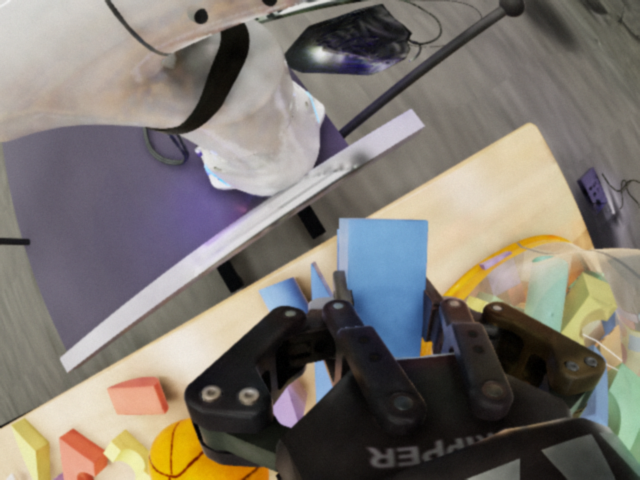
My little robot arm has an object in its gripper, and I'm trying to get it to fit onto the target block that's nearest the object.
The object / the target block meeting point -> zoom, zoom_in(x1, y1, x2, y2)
zoom_in(260, 210, 430, 380)
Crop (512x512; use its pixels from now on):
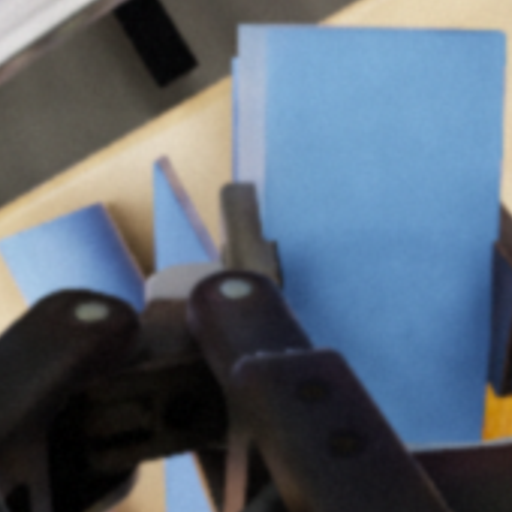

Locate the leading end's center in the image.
[317, 191]

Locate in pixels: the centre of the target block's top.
[294, 181]

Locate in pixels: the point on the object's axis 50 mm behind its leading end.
[356, 241]

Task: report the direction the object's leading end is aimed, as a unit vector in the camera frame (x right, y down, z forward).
[0.00, -0.07, 1.00]

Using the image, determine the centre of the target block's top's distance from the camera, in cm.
28.9 cm

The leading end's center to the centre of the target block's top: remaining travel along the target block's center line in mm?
Hard to tell when looking along the axis: about 53 to 83 mm. A side view would settle it.

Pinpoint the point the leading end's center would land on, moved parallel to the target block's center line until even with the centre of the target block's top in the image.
[295, 171]

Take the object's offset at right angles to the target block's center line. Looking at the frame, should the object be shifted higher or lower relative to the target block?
Lower

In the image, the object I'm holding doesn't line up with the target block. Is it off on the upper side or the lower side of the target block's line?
upper

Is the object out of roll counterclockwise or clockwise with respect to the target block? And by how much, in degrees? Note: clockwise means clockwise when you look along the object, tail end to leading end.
Clockwise, 1 deg

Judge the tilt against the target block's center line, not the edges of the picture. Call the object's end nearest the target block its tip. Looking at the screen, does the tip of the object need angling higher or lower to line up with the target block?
Lower

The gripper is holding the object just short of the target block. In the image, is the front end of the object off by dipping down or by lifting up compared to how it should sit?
up

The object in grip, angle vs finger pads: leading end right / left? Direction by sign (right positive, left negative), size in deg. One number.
1

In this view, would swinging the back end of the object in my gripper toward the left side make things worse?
No

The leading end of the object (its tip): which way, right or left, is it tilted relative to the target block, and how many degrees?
Left, 3°
